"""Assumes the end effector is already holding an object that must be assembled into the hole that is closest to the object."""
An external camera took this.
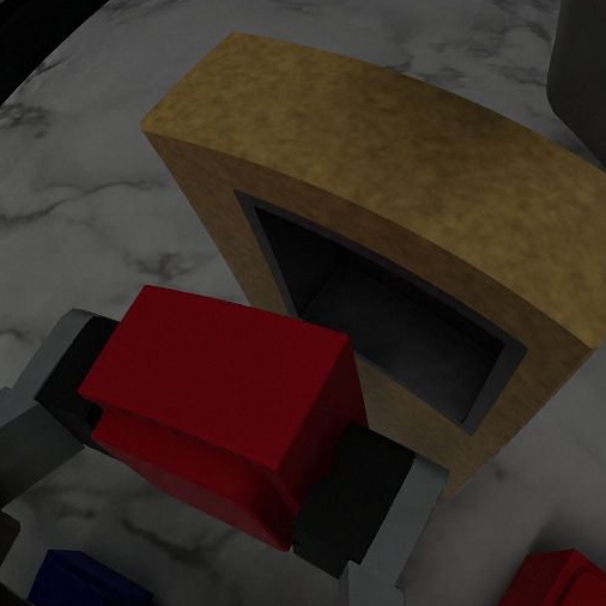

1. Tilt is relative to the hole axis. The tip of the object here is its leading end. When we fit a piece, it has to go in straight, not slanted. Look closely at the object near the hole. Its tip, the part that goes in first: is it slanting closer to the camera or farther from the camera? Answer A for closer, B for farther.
B
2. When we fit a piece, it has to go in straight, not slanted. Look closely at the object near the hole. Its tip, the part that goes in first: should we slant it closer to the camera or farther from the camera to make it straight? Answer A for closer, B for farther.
A
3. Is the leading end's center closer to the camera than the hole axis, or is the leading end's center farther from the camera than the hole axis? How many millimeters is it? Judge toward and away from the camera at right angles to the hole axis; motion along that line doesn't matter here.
farther, 8.1 mm
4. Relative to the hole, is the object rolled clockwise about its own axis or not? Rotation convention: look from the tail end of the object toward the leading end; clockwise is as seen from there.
no
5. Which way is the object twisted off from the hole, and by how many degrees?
Counterclockwise, 9°
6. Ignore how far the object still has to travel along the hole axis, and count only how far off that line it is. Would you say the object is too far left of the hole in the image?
Yes
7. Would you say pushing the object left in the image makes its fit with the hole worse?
Yes
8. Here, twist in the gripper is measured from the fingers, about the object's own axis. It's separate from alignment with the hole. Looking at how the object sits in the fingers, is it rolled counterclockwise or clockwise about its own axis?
counterclockwise
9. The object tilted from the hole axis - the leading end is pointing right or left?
left
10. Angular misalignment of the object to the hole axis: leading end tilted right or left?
left
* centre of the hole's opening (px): x=377, y=324
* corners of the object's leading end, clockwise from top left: x=144, y=283, x=350, y=334, x=373, y=444, x=219, y=385
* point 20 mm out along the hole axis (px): x=297, y=432
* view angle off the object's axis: 68°
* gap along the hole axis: 13.1 mm
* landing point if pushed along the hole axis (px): x=316, y=301
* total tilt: 13°
